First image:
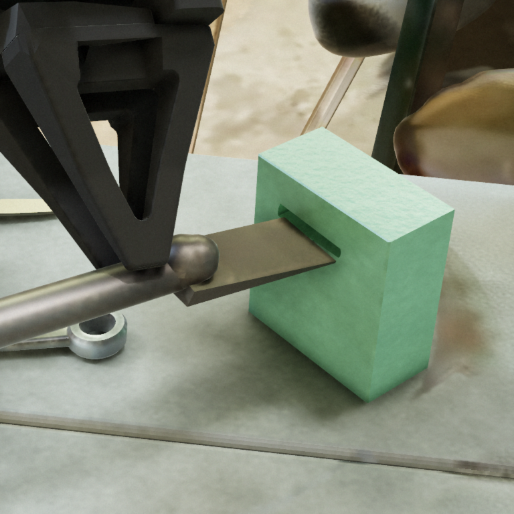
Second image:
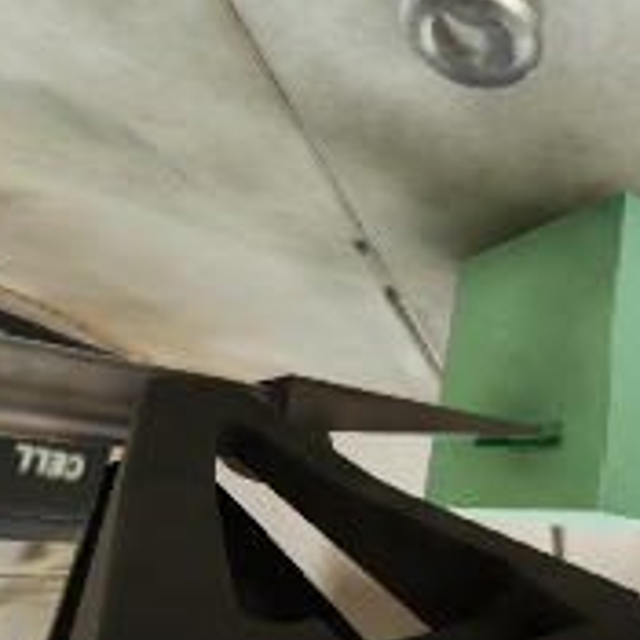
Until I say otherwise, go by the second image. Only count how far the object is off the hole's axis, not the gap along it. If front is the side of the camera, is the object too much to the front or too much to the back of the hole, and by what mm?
Too much to the back, 3.9 mm.
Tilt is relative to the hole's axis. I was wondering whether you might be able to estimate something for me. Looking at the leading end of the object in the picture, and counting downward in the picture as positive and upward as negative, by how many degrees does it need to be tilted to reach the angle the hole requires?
+4°
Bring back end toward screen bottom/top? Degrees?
Toward screen top, 4°
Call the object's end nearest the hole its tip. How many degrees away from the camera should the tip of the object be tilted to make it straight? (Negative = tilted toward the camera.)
-6°
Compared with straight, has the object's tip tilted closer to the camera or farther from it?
Farther from the camera.
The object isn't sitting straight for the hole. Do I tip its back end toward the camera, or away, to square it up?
Away
